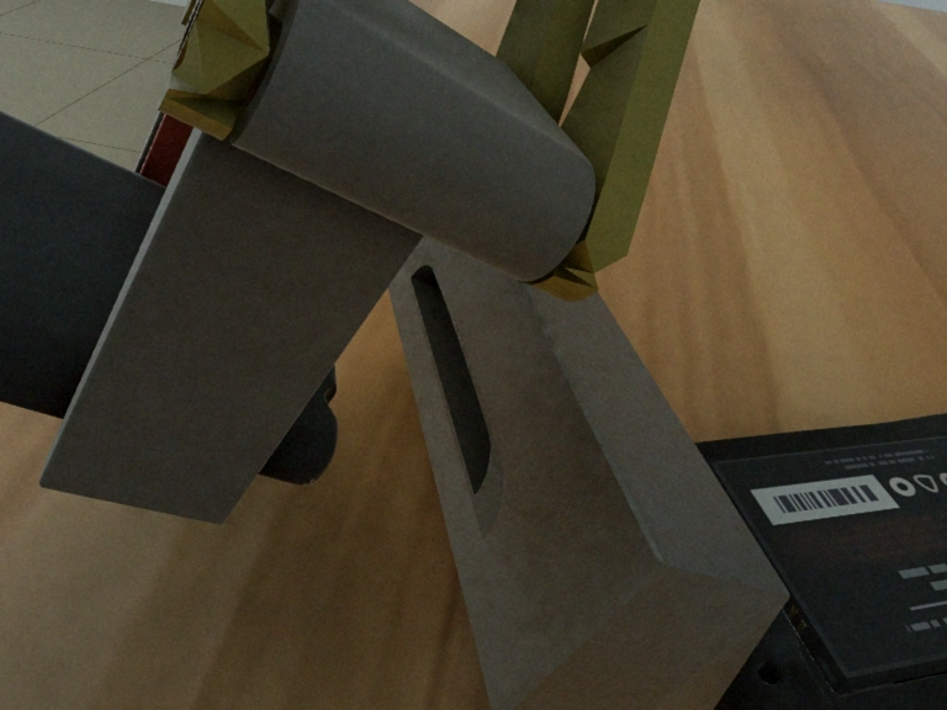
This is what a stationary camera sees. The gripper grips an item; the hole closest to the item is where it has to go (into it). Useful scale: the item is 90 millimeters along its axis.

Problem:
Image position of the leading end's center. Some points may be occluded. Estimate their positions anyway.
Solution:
[329, 351]

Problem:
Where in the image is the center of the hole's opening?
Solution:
[447, 353]

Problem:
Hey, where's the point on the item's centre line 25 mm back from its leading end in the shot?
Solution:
[198, 299]

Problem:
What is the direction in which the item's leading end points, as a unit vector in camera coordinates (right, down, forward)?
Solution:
[0.79, 0.35, 0.51]

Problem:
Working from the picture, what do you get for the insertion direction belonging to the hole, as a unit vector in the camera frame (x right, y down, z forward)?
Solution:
[0.82, 0.31, 0.49]

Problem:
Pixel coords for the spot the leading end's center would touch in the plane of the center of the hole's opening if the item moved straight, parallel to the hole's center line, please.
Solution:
[428, 384]

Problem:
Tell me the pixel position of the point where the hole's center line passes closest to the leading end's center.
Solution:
[348, 316]

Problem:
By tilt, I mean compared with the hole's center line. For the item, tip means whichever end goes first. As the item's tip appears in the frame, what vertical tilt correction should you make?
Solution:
Tip tilted up

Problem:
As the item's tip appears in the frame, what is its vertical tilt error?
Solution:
Tip tilted down

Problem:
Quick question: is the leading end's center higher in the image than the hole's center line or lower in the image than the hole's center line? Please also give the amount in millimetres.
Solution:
7 mm lower

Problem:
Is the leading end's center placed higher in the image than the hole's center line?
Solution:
no

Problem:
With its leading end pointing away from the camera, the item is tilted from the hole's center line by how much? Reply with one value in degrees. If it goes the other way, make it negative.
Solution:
2

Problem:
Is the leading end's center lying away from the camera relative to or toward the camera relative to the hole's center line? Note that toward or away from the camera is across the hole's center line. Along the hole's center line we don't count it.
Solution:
away

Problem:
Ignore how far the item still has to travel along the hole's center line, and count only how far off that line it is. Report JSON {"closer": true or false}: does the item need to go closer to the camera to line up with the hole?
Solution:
{"closer": true}
